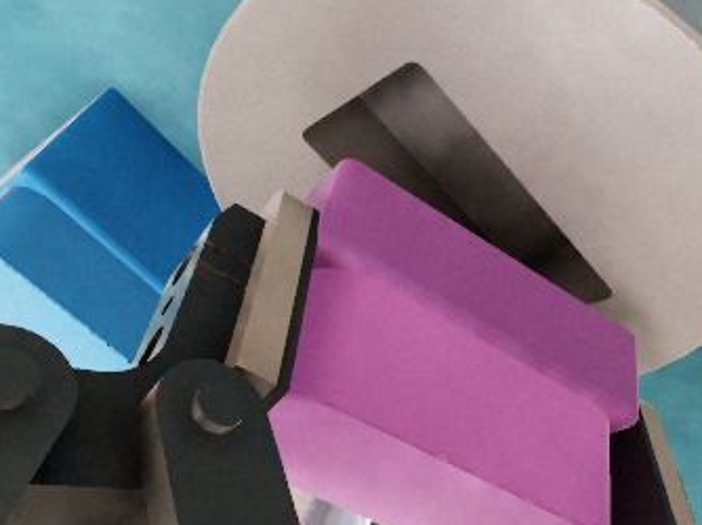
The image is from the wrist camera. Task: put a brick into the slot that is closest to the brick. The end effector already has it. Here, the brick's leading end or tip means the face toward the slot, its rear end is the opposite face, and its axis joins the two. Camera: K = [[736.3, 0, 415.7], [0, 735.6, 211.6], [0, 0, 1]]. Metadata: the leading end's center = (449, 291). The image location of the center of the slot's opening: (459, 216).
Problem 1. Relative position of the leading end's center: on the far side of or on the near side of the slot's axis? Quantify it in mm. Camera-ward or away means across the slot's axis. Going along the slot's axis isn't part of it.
1.3 mm to the near side
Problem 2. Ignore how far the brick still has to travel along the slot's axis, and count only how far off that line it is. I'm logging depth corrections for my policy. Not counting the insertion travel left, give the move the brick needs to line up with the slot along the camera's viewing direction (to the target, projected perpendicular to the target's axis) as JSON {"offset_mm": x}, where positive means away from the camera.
{"offset_mm": 1.3}
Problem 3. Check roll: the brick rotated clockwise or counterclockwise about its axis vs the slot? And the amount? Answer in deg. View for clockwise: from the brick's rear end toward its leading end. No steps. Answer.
11° counterclockwise
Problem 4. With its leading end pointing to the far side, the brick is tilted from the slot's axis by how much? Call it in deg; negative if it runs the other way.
-3
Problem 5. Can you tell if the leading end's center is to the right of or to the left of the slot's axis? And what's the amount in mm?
3.0 mm right
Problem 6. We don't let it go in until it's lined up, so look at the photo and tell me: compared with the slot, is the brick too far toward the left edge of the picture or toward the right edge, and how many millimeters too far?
Toward the right edge, 3.0 mm
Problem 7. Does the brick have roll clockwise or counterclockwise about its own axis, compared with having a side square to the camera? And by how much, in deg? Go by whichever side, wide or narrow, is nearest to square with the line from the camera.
32° clockwise
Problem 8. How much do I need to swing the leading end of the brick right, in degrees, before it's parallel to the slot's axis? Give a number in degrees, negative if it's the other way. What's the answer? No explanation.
+8
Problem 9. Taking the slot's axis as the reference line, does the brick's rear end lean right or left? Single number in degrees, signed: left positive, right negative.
-8
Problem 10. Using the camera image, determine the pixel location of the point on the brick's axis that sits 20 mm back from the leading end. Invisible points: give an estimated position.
(433, 388)
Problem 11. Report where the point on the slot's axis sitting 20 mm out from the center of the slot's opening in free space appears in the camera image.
(433, 286)
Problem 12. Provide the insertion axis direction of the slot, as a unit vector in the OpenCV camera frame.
[0.28, -0.65, 0.70]
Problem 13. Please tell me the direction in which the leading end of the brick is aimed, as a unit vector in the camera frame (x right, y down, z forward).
[0.16, -0.73, 0.66]
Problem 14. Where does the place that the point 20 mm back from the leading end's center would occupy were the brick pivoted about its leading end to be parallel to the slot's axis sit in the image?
(418, 380)
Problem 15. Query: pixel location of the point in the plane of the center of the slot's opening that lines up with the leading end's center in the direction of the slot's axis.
(475, 217)
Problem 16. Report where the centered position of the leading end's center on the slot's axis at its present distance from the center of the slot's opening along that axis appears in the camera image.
(432, 290)
